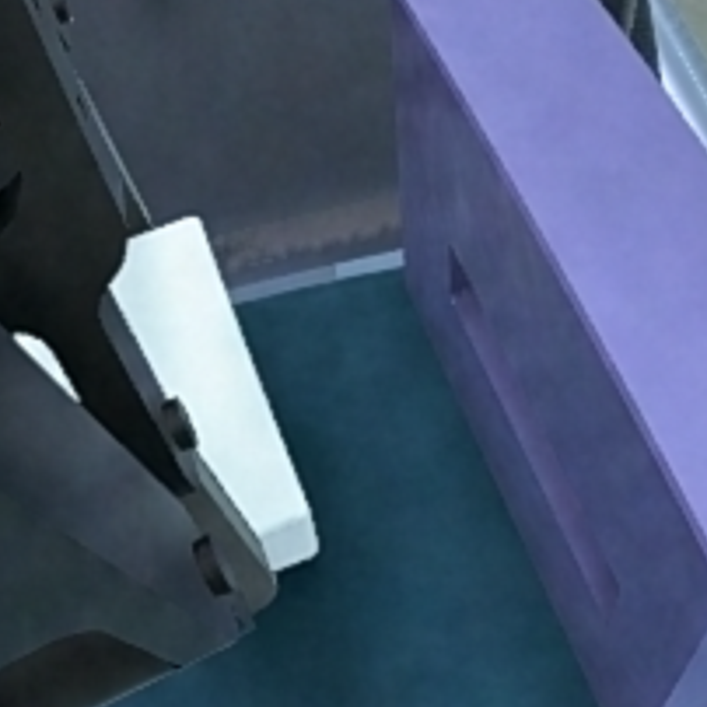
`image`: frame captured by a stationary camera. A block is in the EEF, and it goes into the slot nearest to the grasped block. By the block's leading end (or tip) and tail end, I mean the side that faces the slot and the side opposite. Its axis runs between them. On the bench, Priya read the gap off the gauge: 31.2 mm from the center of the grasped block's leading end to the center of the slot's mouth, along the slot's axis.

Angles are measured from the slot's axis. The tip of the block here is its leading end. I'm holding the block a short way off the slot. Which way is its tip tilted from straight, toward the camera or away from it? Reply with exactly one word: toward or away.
away

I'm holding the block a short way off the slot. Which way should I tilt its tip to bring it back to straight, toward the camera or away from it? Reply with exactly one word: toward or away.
toward

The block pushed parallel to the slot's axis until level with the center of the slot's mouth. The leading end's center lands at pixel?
x=461, y=301

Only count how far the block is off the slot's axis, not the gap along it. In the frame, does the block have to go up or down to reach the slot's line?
It has to go down in the frame.

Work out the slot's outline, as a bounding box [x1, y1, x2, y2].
[449, 241, 620, 627]

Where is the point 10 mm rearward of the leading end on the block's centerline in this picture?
x=185, y=396

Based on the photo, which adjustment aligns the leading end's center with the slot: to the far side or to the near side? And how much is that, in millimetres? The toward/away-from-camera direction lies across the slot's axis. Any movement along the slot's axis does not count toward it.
14 mm to the near side

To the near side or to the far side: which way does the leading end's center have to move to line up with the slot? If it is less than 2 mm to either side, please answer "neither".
near side

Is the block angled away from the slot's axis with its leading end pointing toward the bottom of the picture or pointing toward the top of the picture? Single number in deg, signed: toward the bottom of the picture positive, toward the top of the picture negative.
0

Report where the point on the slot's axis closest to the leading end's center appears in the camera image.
x=301, y=503

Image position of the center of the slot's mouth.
x=525, y=424

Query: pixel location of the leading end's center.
x=253, y=371

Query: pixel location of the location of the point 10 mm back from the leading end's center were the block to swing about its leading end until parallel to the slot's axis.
x=185, y=396
